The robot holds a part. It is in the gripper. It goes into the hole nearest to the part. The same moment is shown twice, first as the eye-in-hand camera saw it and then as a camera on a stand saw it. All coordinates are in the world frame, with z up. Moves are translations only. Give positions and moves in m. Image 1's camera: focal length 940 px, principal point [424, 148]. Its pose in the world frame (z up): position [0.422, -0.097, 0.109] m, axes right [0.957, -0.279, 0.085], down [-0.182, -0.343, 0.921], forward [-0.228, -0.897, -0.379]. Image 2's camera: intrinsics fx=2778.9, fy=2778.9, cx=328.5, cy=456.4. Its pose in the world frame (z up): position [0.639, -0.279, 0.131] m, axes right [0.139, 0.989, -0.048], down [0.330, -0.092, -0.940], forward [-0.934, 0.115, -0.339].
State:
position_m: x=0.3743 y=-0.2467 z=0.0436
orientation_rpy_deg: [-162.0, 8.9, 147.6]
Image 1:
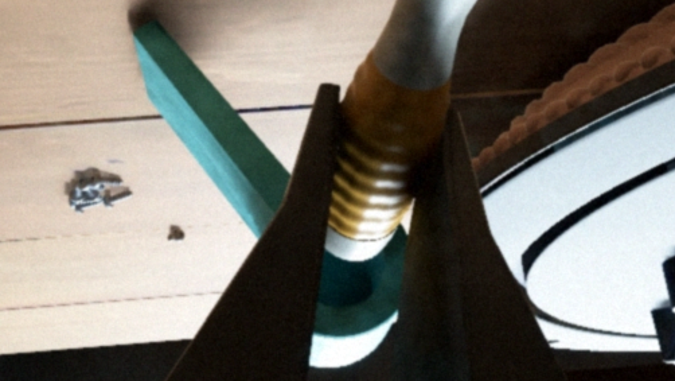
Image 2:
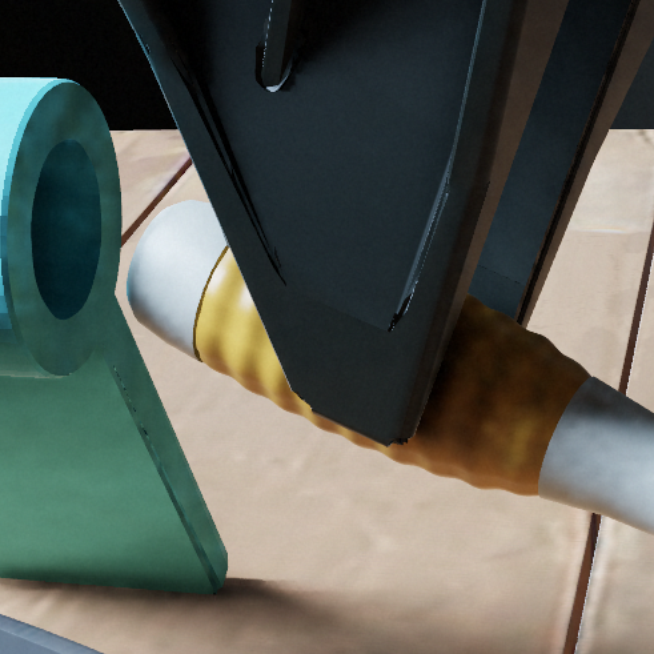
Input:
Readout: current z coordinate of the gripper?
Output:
0.0436

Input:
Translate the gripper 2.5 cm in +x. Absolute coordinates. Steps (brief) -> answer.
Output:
Now at x=0.3743 y=-0.2467 z=0.0436
Move by x=0.0250 y=0.0000 z=0.0000
x: 0.3743 + 0.0250 = 0.3993
y: -0.2467 + 0.0000 = -0.2467
z: 0.0436 + 0.0000 = 0.0436
Final answer: x=0.3993 y=-0.2467 z=0.0436

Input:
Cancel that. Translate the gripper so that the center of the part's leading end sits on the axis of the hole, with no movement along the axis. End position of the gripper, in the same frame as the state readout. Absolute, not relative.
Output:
x=0.3732 y=-0.2462 z=0.0456

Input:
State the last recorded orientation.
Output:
[-162.0, 8.9, 147.6]
